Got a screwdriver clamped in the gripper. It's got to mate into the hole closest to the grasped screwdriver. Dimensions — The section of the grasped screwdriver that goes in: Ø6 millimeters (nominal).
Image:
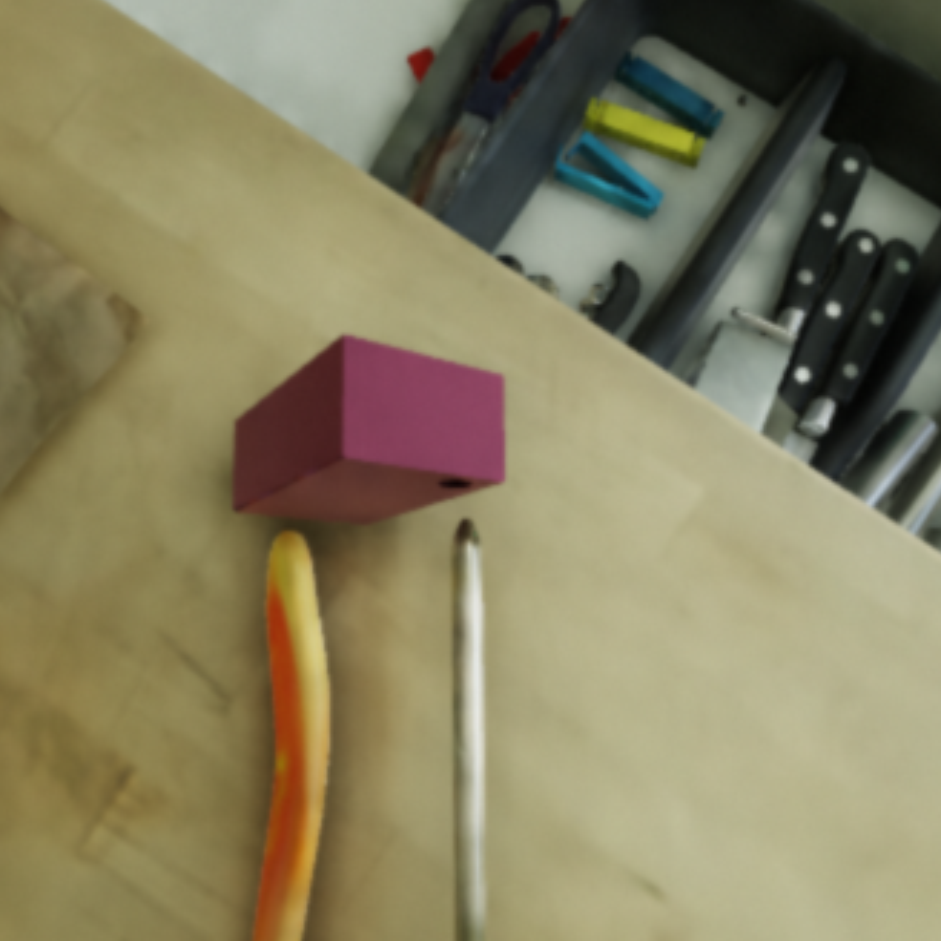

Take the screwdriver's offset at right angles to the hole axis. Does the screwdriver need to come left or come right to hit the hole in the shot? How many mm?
Left, 2.1 mm

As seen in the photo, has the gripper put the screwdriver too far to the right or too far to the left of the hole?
It has put it too far to the right.

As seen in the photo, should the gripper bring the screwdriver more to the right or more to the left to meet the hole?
It should bring it more to the left.
